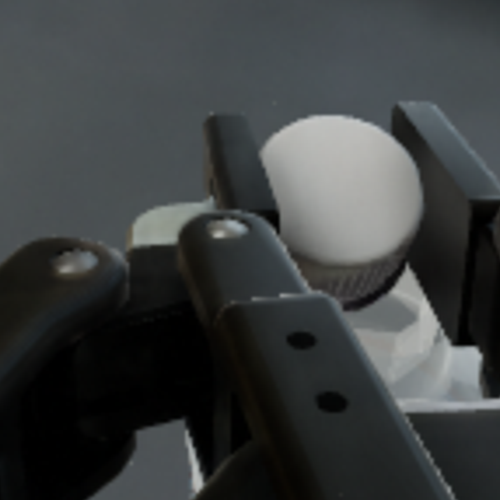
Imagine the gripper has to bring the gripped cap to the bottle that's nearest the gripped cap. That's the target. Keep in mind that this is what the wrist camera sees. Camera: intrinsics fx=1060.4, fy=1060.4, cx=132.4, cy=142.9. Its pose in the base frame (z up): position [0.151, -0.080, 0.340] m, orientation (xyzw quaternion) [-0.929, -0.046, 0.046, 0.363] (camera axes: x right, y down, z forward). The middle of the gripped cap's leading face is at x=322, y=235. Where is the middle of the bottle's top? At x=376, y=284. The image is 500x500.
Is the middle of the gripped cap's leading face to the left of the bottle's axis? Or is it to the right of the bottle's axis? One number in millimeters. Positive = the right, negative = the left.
-9.7

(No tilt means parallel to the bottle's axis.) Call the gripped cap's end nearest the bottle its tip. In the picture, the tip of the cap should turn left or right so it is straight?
right

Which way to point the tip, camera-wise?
Toward the camera.

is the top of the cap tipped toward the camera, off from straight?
yes

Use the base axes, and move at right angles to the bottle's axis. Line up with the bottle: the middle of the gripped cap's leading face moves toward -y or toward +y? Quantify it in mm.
3.9 mm -y

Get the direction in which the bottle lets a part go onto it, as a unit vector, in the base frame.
[0.00, 0.00, -1.00]

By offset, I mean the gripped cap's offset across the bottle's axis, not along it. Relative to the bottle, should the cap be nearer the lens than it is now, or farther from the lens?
Nearer

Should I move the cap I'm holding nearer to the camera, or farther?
I should move it nearer.

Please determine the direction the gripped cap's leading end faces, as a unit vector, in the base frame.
[-0.07, 0.21, -0.98]

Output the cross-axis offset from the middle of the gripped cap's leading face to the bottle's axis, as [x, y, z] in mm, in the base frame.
[9.2, -3.9, 0.0]

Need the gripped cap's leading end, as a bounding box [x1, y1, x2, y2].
[236, 160, 409, 315]

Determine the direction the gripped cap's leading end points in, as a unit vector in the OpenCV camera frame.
[0.01, 0.51, 0.86]

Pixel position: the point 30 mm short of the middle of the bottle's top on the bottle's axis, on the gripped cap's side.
x=401, y=160

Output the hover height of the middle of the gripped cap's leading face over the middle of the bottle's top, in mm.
7.1

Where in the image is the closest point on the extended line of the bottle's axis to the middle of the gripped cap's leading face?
x=381, y=258

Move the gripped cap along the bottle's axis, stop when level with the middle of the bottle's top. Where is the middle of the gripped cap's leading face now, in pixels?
x=318, y=261
